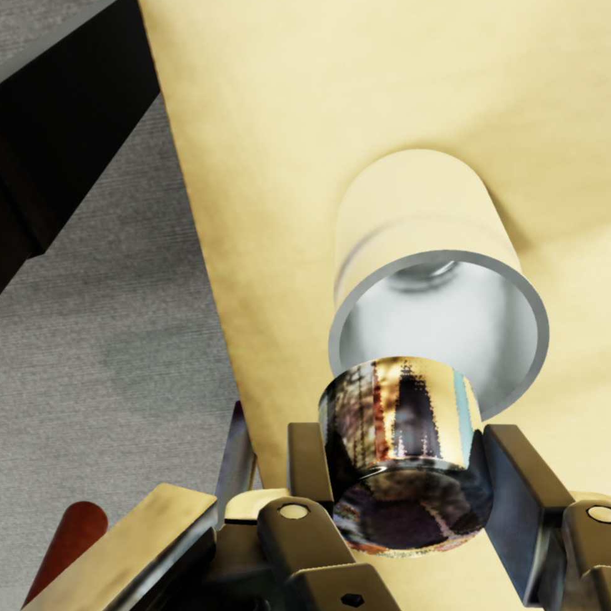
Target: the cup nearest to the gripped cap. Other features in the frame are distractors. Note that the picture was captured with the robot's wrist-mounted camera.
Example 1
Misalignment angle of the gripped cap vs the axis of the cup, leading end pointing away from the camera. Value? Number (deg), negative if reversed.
-12

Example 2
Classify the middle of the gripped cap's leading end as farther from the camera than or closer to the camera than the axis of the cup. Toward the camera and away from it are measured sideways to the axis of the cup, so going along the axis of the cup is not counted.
closer

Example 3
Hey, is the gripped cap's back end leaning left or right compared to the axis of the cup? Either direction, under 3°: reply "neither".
neither

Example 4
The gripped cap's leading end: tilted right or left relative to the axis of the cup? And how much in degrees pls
right, 1°

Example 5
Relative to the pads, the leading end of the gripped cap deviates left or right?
right

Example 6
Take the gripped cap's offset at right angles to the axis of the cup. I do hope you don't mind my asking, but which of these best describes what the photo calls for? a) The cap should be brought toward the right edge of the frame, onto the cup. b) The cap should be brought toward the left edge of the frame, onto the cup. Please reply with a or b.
a

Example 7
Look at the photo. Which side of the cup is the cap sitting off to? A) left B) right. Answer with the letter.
A

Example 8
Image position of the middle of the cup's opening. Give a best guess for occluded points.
(436, 346)

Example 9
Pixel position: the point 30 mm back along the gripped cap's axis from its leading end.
(405, 515)

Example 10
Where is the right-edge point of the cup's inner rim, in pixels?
(537, 331)

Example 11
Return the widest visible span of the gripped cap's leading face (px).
159 px

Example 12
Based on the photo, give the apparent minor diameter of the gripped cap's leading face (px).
103 px

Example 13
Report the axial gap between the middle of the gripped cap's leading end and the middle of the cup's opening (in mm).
28 mm

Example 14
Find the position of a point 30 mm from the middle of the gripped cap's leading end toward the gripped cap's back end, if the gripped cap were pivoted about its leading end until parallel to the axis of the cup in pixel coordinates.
(405, 496)

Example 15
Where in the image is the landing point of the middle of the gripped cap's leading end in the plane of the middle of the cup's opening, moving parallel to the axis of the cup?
(389, 344)
